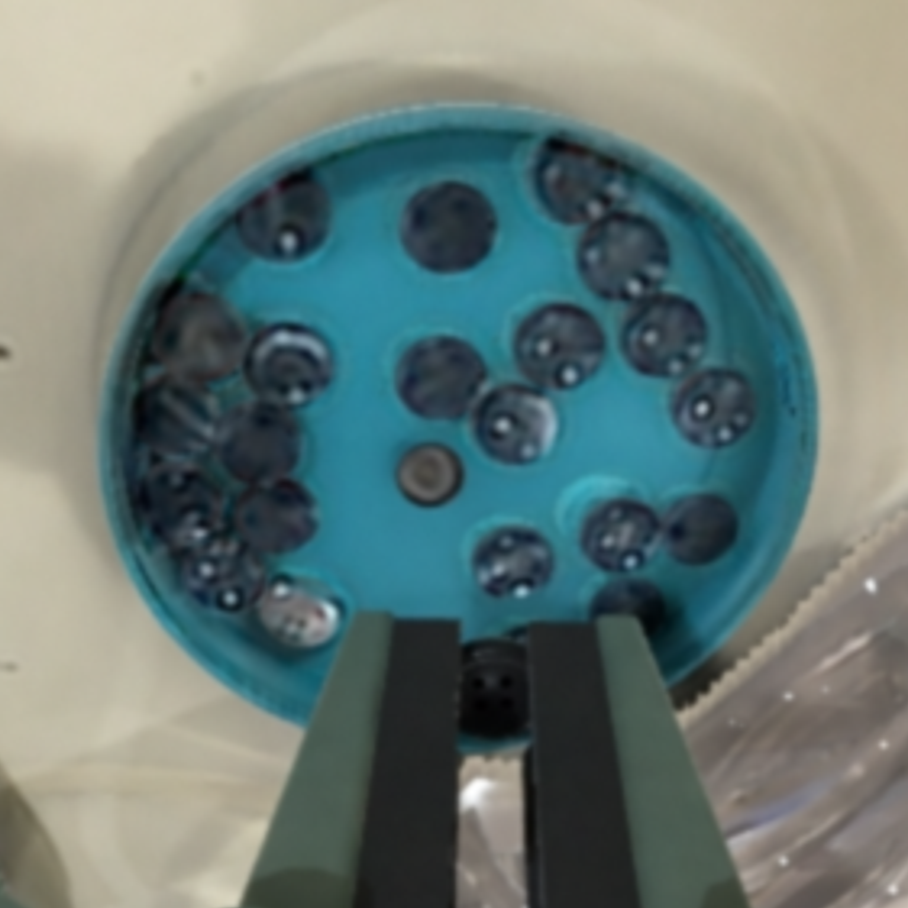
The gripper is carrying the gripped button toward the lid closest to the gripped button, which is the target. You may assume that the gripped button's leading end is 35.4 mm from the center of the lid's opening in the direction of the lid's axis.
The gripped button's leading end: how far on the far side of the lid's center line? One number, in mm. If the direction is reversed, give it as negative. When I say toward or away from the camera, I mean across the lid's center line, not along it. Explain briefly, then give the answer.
Leading end at (493, 680), lid at (465, 482)
Gap along the axis ≈ 35.4 mm
Pushed straight in, it lands at (469, 523)
Its miss has a component of 40.9 px away from the camera
Scale that way ≈ 6.2 px/mm
Offset = 40.9 / 6.2 = 6.6 mm
Answer: +6.6
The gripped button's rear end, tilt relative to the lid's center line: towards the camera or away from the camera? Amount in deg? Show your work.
If it were straight, the gripped button would be seen about 39° from end-on
It's seen about 34° from end-on
Its rear end leans 39 - 34 = 5° towards the camera, so its leading end points away from the camera
Answer: 5° towards
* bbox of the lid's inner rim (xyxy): [109, 127, 807, 747]
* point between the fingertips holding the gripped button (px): (493, 710)
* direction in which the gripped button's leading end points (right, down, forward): [0.00, -0.56, 0.83]
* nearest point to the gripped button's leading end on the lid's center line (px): (489, 634)
